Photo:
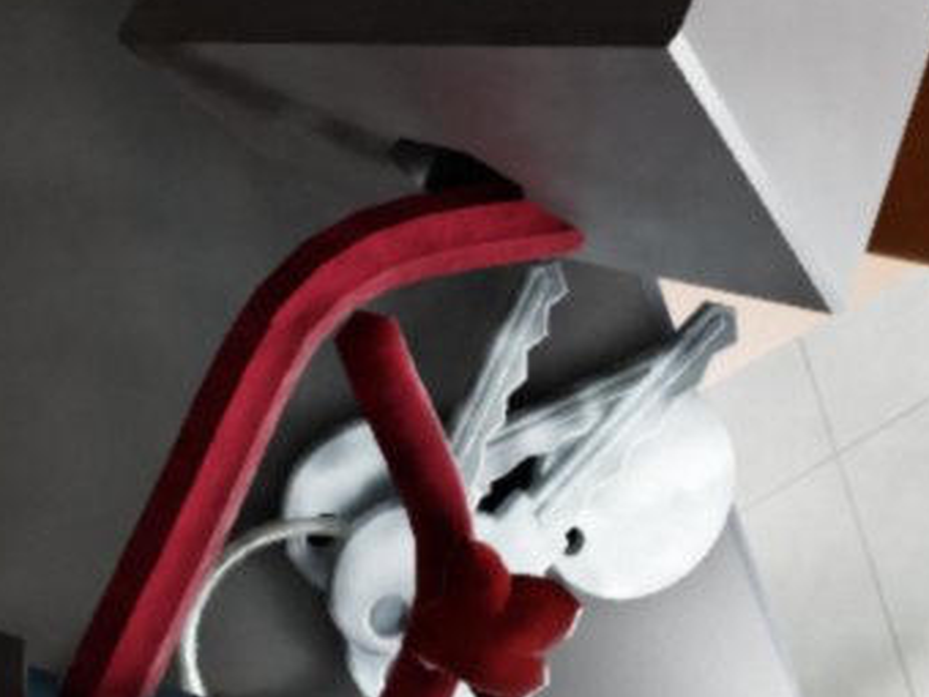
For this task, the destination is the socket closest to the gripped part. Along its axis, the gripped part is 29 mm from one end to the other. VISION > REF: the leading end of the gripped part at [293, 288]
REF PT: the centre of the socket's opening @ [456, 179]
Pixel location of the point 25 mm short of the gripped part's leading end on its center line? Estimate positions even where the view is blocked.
[117, 662]

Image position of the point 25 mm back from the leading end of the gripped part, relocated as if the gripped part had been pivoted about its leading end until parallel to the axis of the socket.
[106, 673]

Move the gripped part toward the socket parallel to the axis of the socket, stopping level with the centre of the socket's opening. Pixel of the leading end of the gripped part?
[368, 134]

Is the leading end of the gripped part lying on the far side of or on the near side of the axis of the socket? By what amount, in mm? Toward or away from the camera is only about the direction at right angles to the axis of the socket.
Near side, 1 mm

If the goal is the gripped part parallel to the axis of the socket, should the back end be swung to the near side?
Yes
